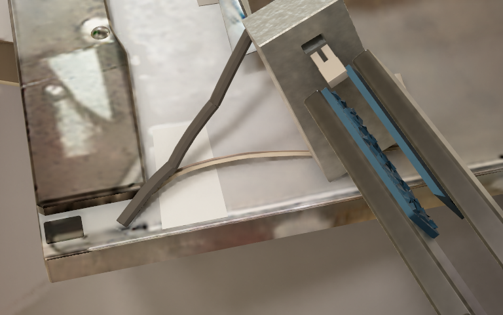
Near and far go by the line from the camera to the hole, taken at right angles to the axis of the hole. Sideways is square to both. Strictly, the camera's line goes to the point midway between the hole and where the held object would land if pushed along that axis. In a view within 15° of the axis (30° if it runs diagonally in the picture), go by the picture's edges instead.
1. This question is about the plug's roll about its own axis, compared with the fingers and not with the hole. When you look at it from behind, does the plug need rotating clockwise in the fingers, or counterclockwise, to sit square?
counterclockwise
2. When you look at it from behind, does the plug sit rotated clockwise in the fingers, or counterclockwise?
clockwise
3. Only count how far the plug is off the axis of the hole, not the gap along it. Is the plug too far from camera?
Yes
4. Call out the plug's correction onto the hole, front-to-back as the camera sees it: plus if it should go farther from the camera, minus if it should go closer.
-2.6 mm
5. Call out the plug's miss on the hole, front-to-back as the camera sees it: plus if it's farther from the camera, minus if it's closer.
+2.6 mm
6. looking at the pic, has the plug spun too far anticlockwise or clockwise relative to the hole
anticlockwise
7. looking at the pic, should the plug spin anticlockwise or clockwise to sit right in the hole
clockwise
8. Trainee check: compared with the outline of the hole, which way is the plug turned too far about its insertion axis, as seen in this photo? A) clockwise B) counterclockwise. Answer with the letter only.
B
